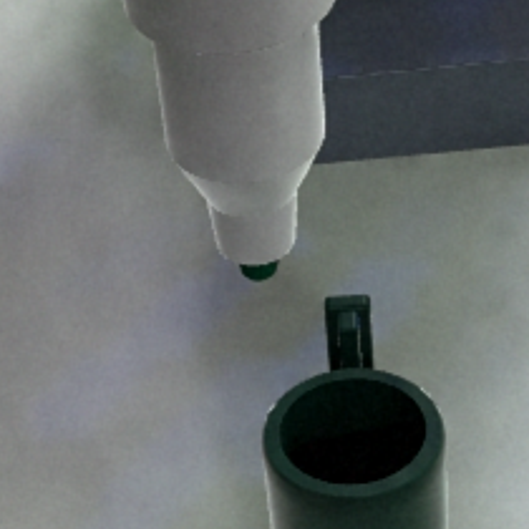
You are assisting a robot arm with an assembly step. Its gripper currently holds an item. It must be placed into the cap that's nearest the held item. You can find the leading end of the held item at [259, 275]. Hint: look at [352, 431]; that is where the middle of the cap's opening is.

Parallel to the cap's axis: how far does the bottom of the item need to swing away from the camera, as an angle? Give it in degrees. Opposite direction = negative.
1
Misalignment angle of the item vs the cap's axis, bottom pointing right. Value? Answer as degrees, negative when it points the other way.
0
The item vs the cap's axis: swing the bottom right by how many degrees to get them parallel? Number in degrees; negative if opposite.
0
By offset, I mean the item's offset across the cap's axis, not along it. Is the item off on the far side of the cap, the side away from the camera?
Yes
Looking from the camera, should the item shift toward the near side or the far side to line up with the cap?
Near side
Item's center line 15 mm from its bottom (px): [246, 142]
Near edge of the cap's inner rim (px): [358, 484]
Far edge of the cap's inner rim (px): [347, 380]
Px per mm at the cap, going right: 10.6
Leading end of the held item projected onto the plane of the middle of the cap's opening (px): [273, 404]
